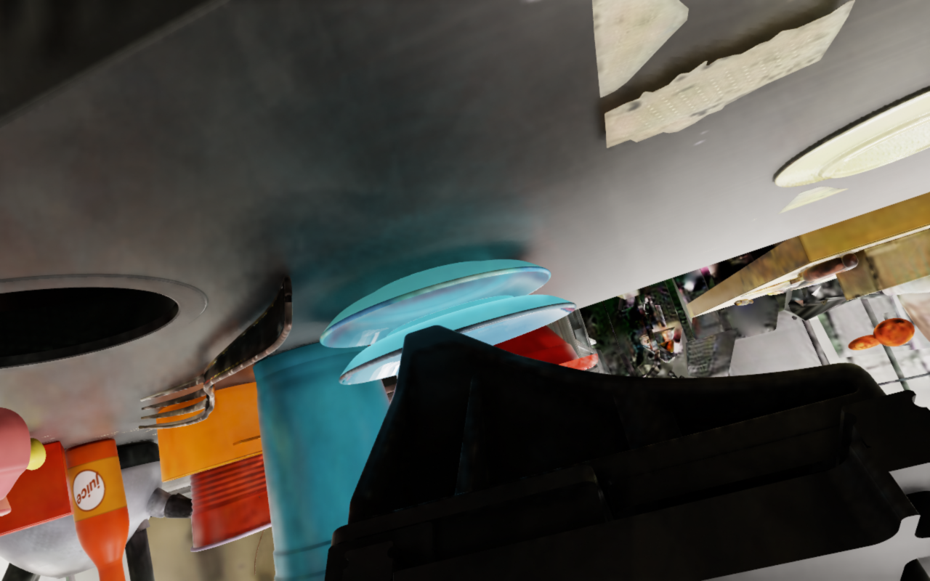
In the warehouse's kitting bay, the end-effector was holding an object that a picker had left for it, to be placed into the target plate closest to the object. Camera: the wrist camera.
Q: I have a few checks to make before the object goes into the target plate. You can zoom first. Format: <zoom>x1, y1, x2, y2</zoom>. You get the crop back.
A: <zoom>200, 70, 700, 570</zoom>
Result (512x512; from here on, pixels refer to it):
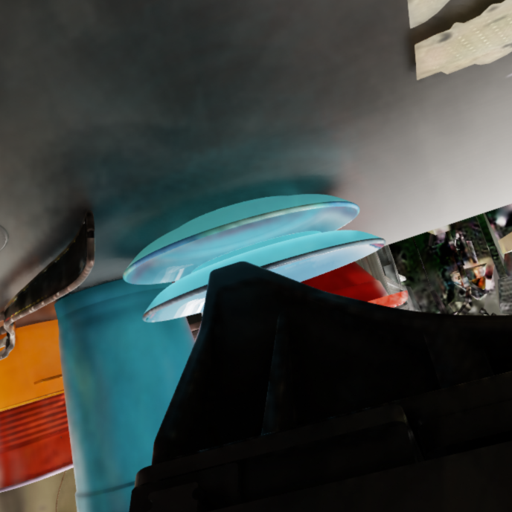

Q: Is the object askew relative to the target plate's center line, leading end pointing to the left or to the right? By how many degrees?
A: 1 degree left

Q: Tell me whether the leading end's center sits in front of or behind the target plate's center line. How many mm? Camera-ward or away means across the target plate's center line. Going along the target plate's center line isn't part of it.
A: Unclear from this view: somewhere between 7.0 mm in front and 4.0 mm behind. I'd look again from closer, or from another side.
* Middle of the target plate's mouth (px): [244, 248]
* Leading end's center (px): [257, 253]
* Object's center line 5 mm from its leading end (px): [260, 265]
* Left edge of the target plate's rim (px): [132, 281]
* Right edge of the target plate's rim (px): [353, 215]
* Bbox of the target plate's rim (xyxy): [129, 206, 353, 283]
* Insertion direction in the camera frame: [-0.29, -0.94, 0.18]
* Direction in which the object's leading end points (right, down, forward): [-0.30, -0.94, 0.18]
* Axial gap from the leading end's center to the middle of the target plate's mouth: 4.5 mm
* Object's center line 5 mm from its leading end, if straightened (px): [260, 265]
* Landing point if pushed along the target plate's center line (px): [253, 243]
